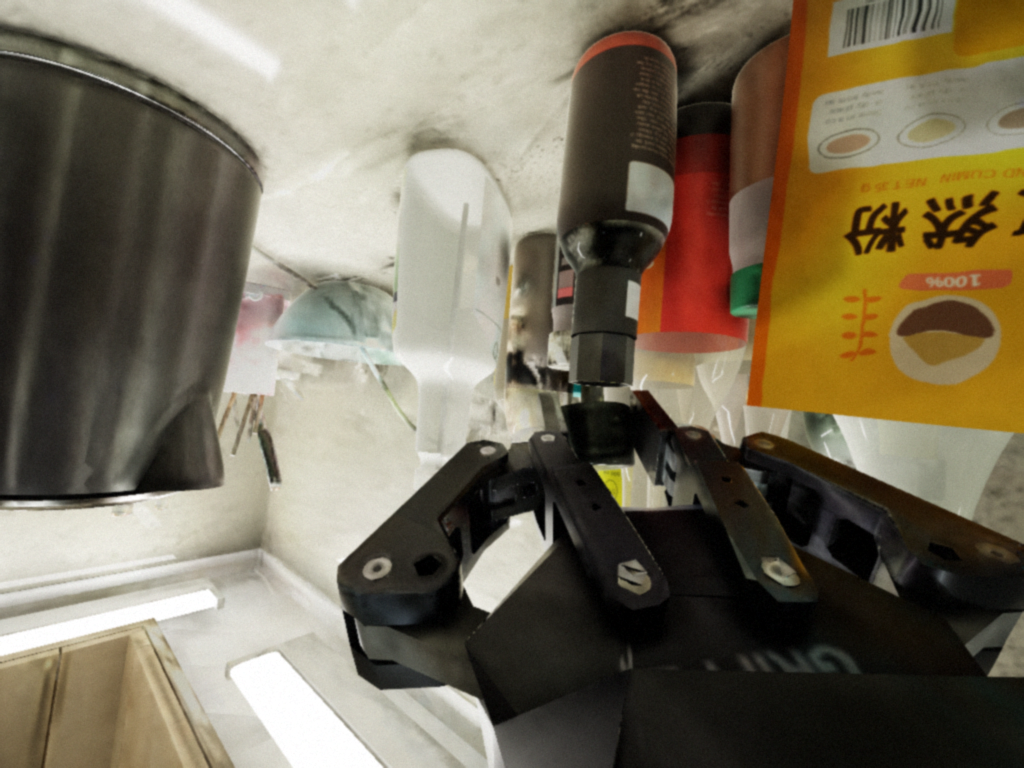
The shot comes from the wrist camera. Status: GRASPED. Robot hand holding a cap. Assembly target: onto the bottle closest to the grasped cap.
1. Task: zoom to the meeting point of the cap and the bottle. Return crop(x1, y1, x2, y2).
crop(530, 360, 670, 500)
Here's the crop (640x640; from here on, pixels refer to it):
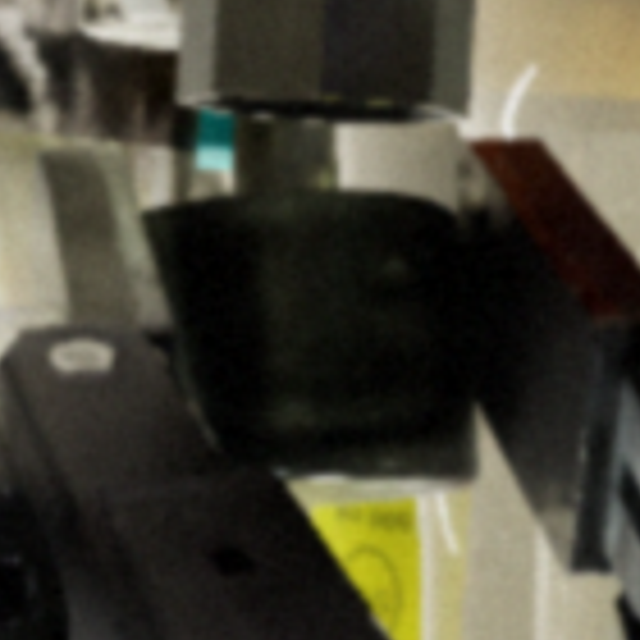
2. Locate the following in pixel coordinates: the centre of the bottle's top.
(319, 110)
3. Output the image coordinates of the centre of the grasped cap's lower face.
(272, 228)
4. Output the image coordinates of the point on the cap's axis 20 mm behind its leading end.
(291, 446)
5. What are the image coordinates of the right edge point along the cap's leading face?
(460, 215)
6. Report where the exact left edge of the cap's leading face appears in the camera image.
(90, 241)
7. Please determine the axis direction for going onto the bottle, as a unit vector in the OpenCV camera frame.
[0.08, -0.99, 0.08]
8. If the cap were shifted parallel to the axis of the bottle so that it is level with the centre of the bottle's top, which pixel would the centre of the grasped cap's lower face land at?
(281, 95)
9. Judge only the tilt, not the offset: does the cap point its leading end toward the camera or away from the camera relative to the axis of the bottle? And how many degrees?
Away, 10 degrees
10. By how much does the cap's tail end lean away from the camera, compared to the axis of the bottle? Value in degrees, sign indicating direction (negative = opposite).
-10
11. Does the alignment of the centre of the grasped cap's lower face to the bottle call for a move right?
Yes
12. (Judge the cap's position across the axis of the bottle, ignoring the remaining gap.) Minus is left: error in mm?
-3.7 mm
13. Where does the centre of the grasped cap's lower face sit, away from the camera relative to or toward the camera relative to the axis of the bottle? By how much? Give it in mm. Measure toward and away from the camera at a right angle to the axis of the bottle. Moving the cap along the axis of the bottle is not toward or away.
Hard to tell from this view: somewhere between 16.0 mm toward and 5.0 mm away. I'd look again from closer, or from another side.
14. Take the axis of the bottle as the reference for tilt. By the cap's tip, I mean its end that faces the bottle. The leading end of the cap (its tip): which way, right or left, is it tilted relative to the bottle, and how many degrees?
Left, 8°
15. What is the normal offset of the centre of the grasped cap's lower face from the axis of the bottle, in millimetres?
13.2 mm
